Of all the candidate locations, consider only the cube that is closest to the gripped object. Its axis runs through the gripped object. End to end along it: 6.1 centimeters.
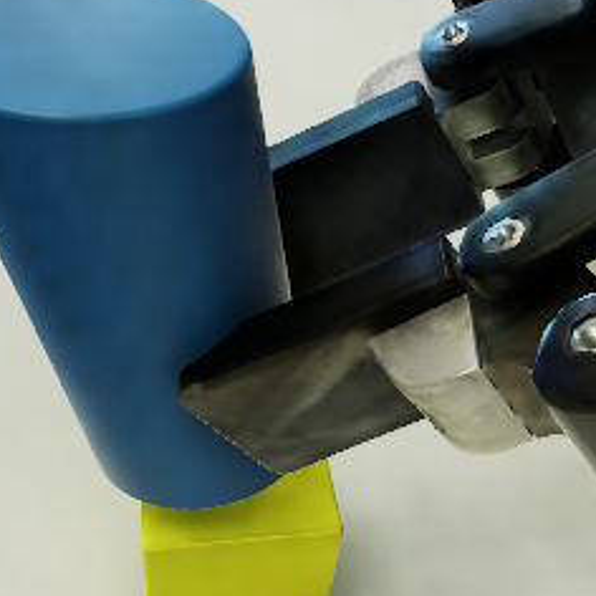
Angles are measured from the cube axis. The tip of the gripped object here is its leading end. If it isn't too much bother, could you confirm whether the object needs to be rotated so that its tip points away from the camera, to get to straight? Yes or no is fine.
No
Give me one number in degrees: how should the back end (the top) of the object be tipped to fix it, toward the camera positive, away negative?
-2°
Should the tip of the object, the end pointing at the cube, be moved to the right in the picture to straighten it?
No
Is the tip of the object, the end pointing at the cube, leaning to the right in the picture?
Yes
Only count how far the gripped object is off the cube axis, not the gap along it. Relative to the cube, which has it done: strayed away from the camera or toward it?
away
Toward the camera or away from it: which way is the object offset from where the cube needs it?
Away
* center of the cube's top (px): [239, 468]
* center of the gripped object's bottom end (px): [206, 432]
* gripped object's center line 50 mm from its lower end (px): [119, 132]
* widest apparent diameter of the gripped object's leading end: 216 px
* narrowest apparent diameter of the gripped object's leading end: 146 px
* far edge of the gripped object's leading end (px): [209, 363]
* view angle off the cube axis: 41°
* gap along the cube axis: 0.0061 m
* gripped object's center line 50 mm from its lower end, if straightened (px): [209, 134]
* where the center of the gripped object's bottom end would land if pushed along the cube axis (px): [206, 458]
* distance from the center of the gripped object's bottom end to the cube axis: 0.0051 m
